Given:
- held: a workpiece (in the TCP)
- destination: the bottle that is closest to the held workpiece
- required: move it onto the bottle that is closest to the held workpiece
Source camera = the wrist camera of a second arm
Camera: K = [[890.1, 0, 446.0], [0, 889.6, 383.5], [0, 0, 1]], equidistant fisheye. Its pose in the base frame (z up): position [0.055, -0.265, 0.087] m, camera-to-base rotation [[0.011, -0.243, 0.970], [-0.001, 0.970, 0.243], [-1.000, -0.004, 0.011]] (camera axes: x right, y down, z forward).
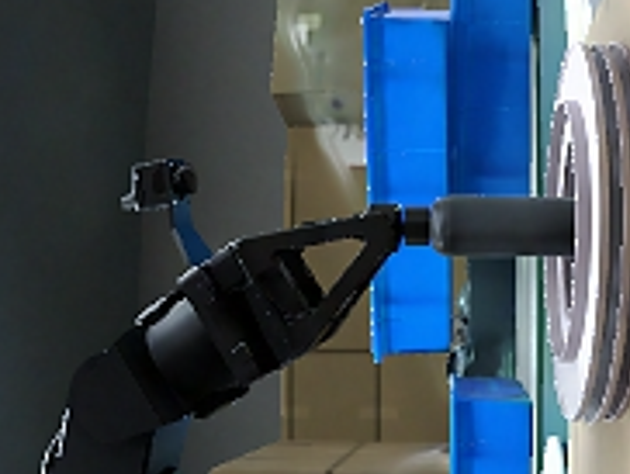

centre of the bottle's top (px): (404, 225)
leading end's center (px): (398, 228)
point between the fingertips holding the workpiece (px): (395, 222)
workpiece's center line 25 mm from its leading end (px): (352, 226)
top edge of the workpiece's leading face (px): (399, 203)
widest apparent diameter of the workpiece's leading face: 49 px
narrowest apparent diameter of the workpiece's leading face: 8 px
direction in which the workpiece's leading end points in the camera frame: [0.99, 0.07, -0.09]
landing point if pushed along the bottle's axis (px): (405, 228)
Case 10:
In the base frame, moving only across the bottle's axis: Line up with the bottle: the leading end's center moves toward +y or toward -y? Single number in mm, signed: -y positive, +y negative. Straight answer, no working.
2
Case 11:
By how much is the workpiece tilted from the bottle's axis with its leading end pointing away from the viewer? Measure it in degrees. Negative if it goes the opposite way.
-5
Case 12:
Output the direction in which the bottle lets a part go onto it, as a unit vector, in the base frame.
[0.00, 0.00, -1.00]
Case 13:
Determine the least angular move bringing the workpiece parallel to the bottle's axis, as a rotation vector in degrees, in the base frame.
[-2, -6, 0]
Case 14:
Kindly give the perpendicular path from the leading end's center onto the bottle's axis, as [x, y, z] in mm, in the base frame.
[-6.6, -2.0, 0.0]
